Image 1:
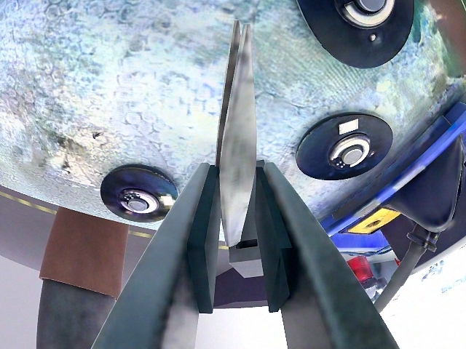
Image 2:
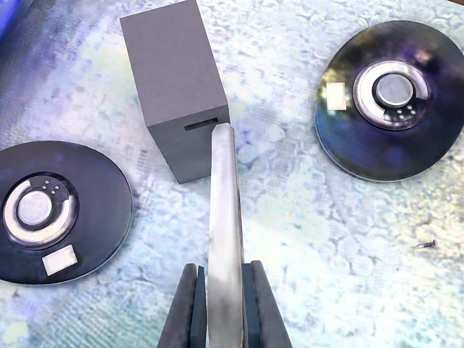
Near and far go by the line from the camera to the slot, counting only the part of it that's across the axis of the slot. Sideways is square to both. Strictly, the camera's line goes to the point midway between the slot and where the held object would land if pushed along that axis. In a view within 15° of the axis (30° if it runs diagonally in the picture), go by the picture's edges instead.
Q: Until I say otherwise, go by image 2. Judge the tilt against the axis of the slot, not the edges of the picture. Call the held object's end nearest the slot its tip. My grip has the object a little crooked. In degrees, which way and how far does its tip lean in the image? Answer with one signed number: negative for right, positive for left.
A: -14°
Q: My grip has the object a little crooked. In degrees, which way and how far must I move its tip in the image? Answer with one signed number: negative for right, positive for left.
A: 14°
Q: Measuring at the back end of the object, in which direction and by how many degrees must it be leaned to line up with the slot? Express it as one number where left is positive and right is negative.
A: -14°
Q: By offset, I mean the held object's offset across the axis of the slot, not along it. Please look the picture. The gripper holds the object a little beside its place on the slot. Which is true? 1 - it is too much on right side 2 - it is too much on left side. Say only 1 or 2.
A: 1
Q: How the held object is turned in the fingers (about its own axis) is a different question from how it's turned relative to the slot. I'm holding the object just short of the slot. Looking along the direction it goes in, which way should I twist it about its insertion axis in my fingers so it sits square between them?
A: Clockwise
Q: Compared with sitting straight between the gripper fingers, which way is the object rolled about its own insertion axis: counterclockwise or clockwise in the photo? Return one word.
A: counterclockwise
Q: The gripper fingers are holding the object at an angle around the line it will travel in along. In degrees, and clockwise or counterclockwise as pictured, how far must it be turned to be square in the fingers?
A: 23 degrees, clockwise
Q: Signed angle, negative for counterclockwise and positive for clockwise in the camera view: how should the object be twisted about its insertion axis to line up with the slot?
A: 20°
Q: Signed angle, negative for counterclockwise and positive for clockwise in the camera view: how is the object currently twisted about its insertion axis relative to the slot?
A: -20°
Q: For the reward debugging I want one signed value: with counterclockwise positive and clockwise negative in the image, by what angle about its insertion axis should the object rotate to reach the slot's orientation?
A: -20°
